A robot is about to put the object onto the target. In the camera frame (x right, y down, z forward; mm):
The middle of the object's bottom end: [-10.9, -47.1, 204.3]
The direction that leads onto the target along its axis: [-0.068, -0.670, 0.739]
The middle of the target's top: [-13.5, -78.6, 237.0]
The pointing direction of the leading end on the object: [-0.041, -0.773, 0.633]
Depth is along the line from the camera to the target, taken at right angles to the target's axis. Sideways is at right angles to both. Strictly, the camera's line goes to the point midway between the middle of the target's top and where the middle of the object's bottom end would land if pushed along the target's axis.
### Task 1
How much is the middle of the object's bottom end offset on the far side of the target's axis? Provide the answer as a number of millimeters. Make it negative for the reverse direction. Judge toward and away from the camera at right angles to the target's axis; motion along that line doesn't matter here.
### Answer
1.3
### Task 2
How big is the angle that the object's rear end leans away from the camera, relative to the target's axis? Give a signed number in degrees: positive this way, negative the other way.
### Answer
8
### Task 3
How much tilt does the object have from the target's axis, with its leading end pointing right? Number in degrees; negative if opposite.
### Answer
2
